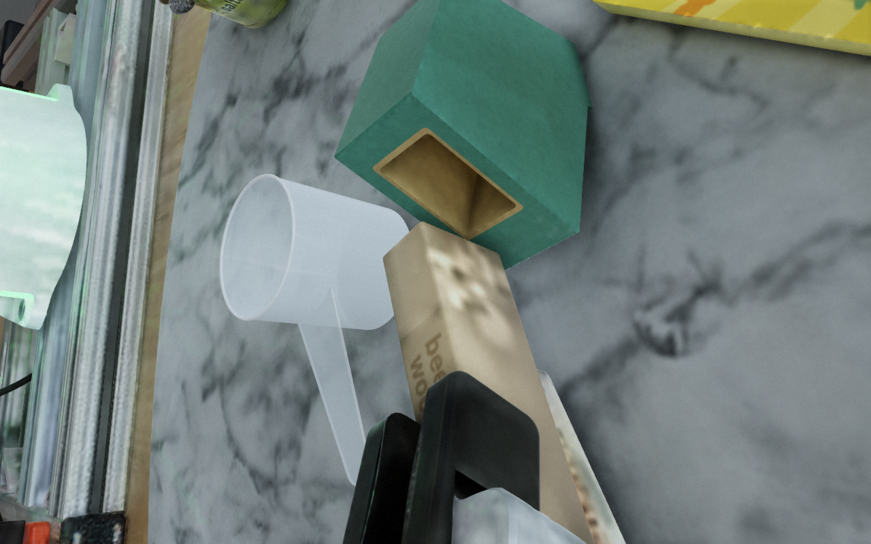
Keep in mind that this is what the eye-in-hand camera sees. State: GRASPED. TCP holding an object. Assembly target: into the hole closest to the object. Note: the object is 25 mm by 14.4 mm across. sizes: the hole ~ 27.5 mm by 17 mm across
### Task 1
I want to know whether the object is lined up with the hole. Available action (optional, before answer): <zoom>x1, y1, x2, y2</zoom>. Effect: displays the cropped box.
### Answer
<zoom>290, 70, 610, 390</zoom>
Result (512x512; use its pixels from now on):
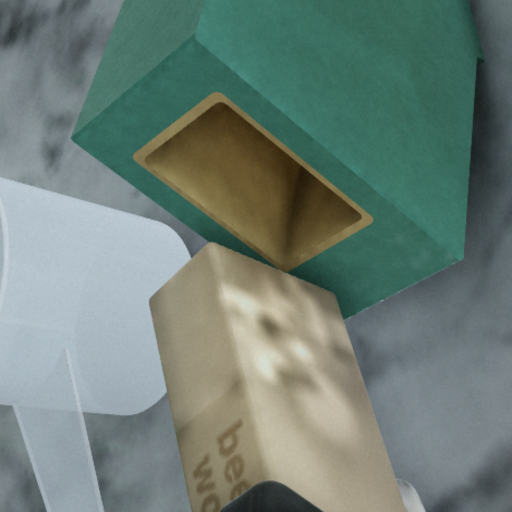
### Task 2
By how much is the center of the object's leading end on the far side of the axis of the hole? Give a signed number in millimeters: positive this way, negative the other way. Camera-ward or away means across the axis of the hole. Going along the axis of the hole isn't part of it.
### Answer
+13.0
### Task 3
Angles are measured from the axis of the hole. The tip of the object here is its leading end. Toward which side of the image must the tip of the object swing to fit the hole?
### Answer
Right
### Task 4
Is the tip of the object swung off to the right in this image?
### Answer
No.
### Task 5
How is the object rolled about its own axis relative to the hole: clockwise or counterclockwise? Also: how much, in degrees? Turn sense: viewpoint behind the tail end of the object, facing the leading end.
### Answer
Counterclockwise, 1°
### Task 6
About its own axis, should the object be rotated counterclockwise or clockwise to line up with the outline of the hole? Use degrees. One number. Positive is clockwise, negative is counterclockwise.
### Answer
+1
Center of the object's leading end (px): [243, 294]
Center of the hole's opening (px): [253, 188]
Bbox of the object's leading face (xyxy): [145, 237, 336, 344]
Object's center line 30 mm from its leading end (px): [290, 472]
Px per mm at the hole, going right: 7.1
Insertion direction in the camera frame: [0.17, -0.77, 0.61]
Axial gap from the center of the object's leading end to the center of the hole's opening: 8.6 mm
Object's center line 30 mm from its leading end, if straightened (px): [204, 470]
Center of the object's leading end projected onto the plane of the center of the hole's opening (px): [252, 251]
